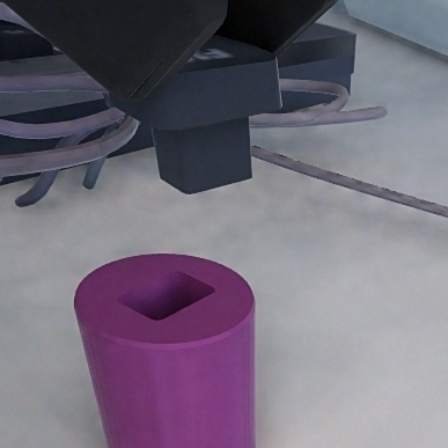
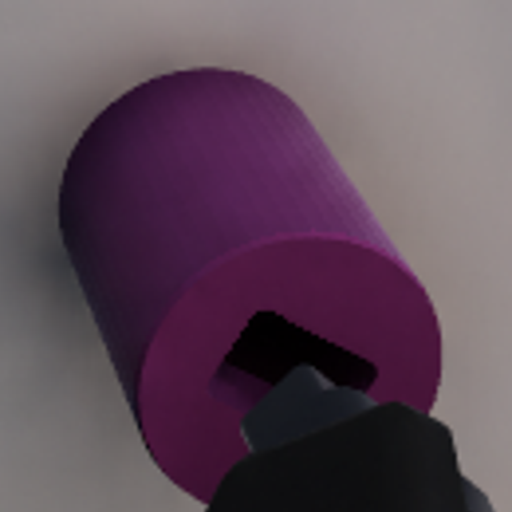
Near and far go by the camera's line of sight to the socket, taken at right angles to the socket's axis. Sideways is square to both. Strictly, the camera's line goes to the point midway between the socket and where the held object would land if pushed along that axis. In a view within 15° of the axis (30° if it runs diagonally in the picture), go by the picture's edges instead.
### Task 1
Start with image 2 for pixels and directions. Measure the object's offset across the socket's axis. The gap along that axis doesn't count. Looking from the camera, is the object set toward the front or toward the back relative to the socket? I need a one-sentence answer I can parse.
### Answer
It is set toward the front.

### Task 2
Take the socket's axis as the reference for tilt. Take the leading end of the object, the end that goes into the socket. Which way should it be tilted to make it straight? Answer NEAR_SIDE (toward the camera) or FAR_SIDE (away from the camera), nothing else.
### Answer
FAR_SIDE

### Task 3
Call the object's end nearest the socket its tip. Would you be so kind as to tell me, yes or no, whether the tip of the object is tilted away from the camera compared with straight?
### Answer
No

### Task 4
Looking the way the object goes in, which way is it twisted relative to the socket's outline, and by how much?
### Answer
Clockwise, 12.5°

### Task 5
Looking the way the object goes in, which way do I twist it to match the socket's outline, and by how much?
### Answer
Counterclockwise, 12.5°
